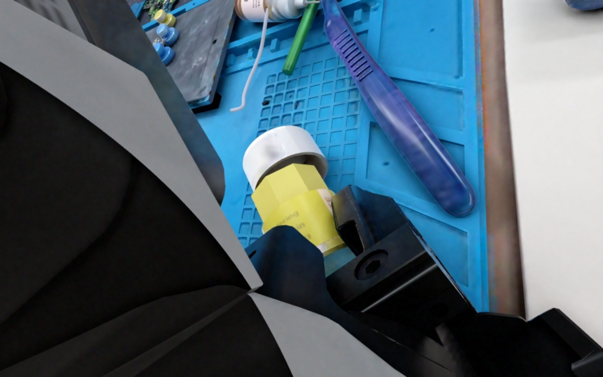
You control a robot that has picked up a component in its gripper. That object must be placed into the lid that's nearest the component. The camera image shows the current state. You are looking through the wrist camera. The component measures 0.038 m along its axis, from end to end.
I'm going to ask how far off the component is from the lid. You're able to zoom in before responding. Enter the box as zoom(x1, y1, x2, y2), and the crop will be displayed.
zoom(170, 100, 360, 290)
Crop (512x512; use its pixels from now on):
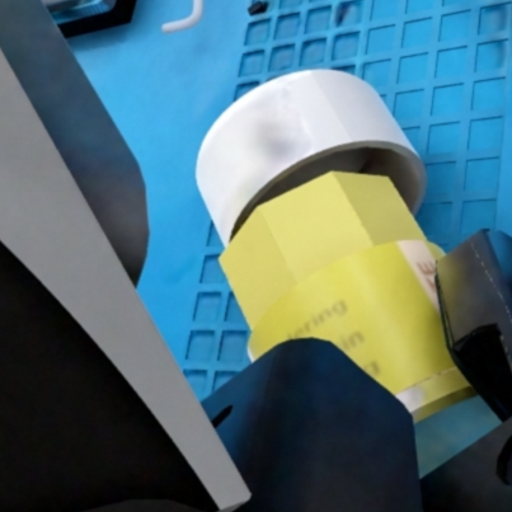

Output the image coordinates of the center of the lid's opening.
x=331, y=219

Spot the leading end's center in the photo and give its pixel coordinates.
x=310, y=235

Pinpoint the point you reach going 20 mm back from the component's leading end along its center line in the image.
x=367, y=341

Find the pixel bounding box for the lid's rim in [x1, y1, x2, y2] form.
[236, 146, 418, 283]

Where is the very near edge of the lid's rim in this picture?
x=303, y=164

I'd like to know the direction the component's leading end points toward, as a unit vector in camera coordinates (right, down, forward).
[-0.44, -0.77, 0.46]

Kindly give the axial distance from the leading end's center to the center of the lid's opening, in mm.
2.8

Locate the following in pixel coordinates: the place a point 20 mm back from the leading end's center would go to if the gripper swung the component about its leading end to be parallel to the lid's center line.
x=363, y=338

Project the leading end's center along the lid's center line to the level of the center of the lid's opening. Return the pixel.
x=303, y=222

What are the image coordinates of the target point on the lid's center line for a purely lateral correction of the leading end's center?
x=337, y=232

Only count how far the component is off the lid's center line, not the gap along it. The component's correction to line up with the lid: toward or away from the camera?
Away

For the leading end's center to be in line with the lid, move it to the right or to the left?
Right

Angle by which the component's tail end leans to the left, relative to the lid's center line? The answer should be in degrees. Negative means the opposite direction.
-1

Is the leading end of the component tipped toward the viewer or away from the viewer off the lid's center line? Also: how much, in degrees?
5° toward

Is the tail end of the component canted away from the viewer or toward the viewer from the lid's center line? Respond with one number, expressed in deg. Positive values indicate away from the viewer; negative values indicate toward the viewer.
5
